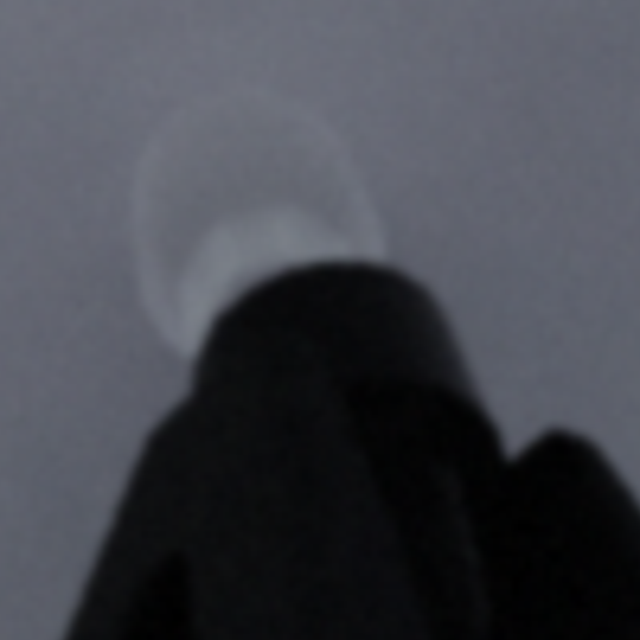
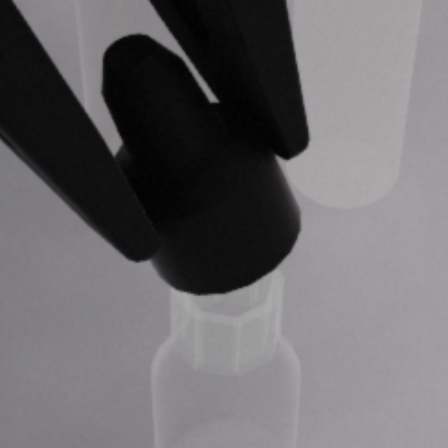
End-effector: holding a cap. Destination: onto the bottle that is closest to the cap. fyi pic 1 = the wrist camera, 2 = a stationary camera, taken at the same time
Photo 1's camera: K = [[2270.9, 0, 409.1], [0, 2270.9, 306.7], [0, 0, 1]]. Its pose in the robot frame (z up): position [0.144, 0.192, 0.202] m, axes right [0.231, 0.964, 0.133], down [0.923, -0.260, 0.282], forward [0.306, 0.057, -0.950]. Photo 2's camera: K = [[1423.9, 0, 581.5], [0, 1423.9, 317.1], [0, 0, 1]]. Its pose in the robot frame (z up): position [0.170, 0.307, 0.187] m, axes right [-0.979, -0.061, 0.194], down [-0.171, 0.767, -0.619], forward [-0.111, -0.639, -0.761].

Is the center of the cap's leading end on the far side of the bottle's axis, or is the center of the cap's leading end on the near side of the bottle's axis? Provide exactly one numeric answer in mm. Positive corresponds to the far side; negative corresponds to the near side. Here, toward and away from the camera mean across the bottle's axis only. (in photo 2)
-2.3

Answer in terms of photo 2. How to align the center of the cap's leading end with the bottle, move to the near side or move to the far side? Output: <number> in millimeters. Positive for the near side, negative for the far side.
-2.3
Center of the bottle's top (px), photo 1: x=280, y=334
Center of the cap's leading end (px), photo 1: x=324, y=370
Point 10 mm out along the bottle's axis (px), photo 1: x=291, y=377
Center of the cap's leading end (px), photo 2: x=227, y=236
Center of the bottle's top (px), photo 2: x=228, y=282
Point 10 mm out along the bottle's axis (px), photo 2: x=228, y=229
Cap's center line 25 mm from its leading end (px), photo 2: x=147, y=79
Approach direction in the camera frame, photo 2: [-0.19, 0.62, 0.76]
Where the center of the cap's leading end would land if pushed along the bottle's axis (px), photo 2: x=226, y=296
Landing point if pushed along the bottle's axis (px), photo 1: x=309, y=322

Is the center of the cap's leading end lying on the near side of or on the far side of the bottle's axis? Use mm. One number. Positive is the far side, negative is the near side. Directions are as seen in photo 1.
-0.2
